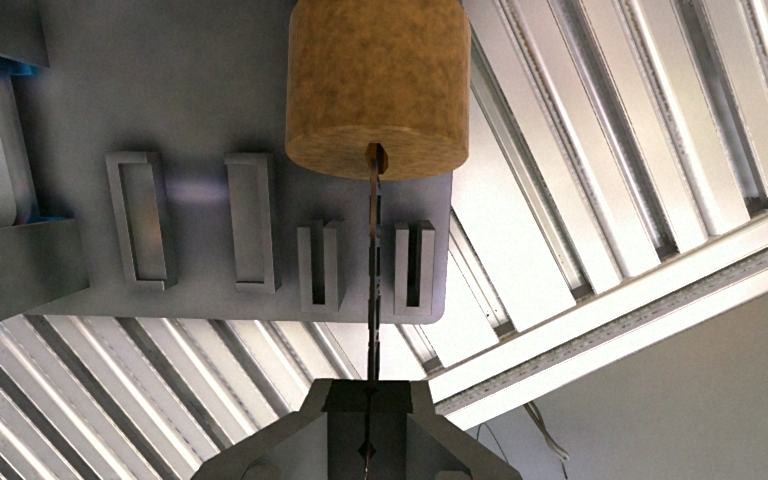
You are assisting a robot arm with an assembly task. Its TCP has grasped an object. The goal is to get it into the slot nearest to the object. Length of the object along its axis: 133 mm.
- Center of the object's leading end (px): (376, 173)
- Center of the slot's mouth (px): (377, 161)
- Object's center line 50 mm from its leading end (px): (374, 337)
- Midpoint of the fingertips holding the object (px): (372, 401)
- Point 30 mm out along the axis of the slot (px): (374, 261)
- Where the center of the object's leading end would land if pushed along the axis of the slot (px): (376, 163)
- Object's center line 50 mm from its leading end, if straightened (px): (372, 336)
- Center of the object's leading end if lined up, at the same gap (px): (377, 171)
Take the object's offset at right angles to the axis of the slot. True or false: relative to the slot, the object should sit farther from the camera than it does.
False
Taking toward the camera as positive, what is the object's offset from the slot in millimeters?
-2.7 mm
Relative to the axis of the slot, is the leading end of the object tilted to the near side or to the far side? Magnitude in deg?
Far side, 1°
